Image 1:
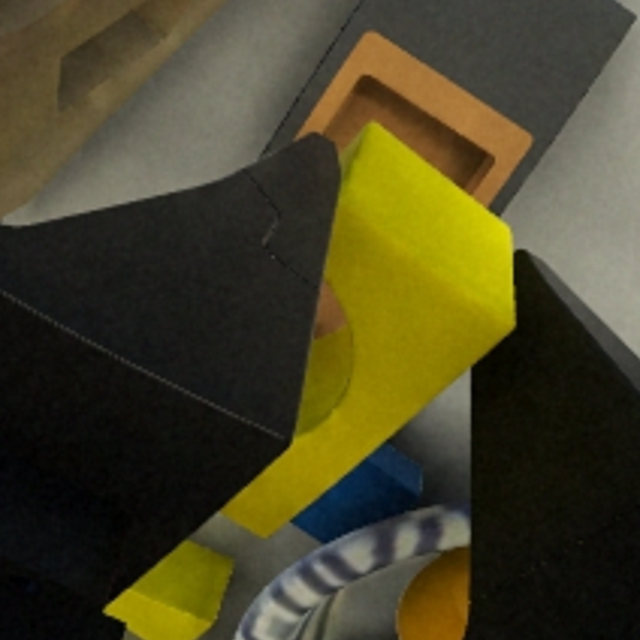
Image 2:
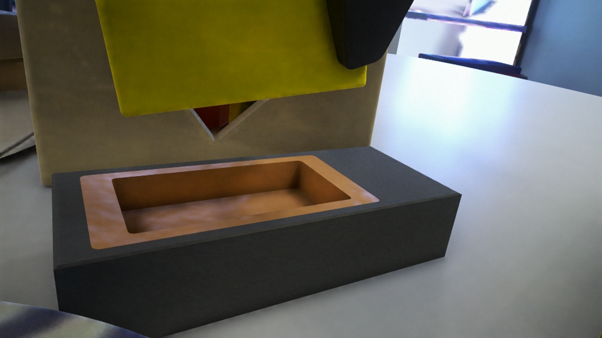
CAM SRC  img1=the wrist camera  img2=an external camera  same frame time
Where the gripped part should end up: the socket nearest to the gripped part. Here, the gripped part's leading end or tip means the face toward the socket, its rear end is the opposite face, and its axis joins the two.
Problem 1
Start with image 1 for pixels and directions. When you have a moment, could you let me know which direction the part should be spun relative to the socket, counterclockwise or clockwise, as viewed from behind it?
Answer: Counterclockwise
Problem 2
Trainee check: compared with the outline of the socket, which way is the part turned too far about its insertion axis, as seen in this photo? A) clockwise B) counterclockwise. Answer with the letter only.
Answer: A
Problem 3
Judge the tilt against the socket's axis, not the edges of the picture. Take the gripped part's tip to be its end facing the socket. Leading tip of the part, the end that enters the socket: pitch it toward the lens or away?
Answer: Away
